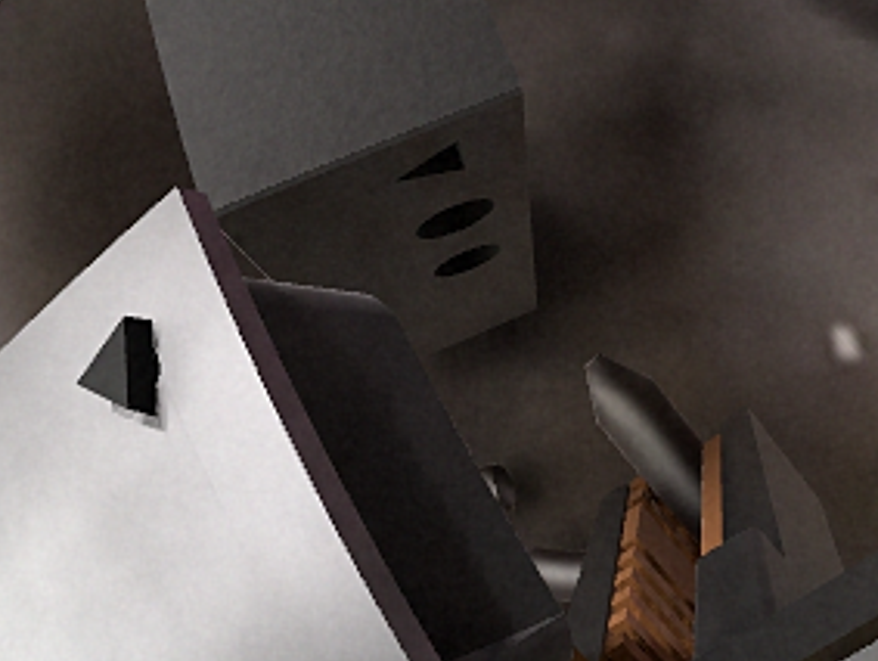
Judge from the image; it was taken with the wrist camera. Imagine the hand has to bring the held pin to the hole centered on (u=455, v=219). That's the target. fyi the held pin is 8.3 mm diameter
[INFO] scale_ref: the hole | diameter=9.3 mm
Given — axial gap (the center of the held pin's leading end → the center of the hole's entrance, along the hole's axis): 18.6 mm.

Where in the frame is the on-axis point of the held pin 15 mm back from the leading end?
[670, 457]

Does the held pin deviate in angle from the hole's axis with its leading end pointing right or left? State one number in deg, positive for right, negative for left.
-13.9

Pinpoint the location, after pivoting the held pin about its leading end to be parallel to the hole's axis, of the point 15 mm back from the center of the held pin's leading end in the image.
[648, 477]

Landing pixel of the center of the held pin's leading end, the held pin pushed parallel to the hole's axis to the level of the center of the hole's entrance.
[530, 219]

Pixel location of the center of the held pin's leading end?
[593, 360]

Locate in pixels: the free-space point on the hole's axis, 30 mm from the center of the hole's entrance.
[567, 474]

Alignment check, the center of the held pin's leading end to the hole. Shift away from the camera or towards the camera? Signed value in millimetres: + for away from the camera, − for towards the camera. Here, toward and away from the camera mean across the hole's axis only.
-12.0

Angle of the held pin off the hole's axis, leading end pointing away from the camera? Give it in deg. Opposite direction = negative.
-18.5

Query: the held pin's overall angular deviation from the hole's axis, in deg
23.0
